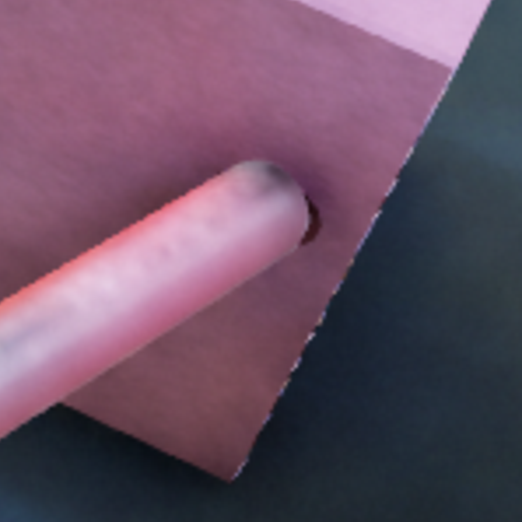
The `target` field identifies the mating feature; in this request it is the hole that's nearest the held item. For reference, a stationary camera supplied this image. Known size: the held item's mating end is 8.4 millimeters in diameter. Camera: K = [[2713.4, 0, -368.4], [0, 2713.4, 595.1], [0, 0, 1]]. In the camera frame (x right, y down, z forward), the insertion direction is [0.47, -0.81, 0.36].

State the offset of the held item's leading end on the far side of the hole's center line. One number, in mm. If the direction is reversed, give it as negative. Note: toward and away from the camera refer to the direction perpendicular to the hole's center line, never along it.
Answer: -4.8
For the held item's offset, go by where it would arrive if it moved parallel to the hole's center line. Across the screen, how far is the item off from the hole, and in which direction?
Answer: 0.9 mm to the right
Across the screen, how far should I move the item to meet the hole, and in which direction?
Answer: 0.9 mm to the left
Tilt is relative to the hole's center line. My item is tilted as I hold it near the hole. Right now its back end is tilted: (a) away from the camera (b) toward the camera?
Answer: b
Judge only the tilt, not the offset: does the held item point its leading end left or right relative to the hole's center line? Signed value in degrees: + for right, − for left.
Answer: +27
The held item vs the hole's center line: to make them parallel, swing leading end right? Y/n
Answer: no
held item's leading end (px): (283, 196)
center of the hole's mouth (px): (264, 208)
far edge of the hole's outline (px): (249, 239)
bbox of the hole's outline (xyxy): [207, 168, 321, 247]
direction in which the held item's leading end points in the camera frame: [0.81, -0.50, 0.30]
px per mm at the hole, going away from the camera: 7.3
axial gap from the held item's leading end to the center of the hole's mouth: 1.5 mm
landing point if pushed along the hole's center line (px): (291, 181)
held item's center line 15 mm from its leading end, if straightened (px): (207, 346)
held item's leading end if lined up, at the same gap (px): (256, 223)
